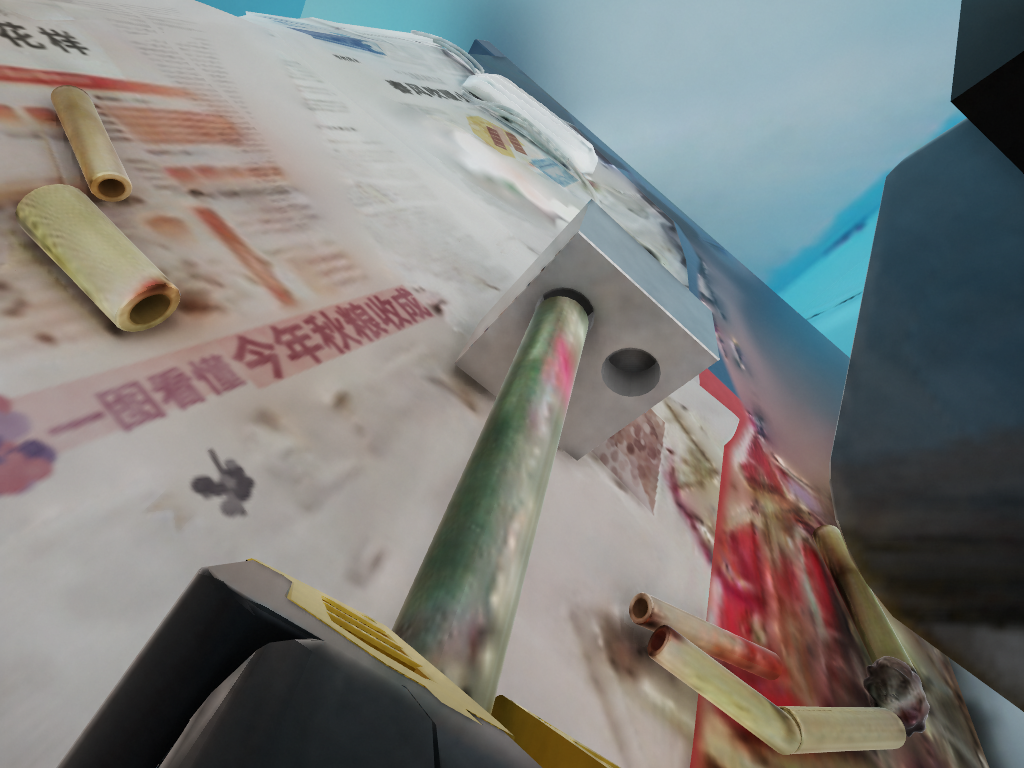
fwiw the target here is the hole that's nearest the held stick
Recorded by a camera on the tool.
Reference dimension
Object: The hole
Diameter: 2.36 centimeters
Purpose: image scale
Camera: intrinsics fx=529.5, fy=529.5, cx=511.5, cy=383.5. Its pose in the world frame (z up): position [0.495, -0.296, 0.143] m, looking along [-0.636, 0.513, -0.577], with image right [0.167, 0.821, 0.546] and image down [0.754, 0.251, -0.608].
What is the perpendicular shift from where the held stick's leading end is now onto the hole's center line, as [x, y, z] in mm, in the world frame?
[-0.1, -0.2, 2.0]
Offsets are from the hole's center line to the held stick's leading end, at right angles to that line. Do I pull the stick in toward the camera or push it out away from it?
Pull it in toward the camera, 2 mm.
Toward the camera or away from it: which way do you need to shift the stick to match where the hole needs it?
Toward
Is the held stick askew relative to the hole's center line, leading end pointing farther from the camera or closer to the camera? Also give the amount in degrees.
1° farther
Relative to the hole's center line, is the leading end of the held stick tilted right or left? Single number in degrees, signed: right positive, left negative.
0
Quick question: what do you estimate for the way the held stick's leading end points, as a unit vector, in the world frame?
[-0.88, 0.47, -0.01]
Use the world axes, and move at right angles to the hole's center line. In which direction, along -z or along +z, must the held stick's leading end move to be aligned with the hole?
+z
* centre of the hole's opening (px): (564, 315)
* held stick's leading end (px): (560, 321)
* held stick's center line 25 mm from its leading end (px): (549, 353)
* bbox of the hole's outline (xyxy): [534, 287, 594, 341]
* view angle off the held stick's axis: 28°
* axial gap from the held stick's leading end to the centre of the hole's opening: 2 mm
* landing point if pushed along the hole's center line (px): (561, 319)
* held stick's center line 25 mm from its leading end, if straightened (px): (549, 353)
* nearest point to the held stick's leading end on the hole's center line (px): (563, 317)
